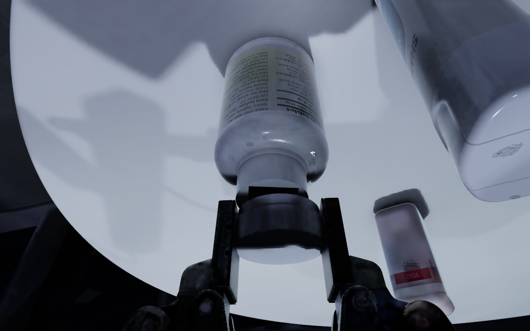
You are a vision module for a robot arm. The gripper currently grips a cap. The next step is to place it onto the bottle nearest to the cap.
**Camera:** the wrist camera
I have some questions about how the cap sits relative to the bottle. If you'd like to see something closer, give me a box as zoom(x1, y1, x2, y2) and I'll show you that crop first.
zoom(210, 130, 360, 280)
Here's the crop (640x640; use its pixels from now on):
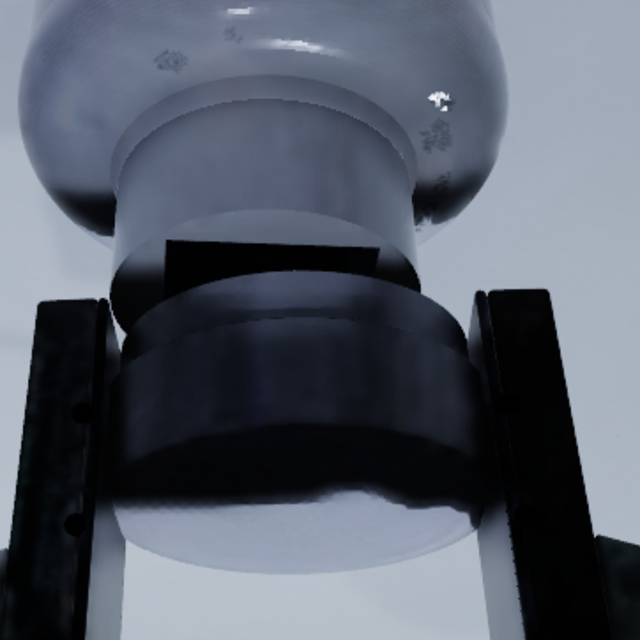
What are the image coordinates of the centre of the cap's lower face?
[293, 359]
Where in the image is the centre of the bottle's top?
[265, 302]
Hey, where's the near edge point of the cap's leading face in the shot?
[293, 270]
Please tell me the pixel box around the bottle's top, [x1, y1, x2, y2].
[110, 208, 422, 381]
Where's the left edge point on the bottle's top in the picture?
[109, 305]
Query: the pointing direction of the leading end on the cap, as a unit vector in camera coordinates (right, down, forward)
[-0.01, -0.81, 0.59]
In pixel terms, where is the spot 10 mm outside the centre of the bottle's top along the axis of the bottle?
[266, 387]
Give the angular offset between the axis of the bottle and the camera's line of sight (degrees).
57°
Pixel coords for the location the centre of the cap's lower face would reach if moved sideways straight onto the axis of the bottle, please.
[265, 326]
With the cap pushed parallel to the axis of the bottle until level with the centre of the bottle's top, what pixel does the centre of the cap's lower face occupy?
[292, 336]
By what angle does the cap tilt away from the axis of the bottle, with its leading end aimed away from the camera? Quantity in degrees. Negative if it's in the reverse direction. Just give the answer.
-3
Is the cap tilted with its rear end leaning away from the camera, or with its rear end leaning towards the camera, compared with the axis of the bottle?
Away
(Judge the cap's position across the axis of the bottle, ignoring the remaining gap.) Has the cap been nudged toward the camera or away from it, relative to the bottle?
Away from it
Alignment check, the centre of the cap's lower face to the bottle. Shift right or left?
Left
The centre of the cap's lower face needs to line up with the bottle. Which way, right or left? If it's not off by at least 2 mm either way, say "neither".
Left
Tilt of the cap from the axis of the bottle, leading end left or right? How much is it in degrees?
0°
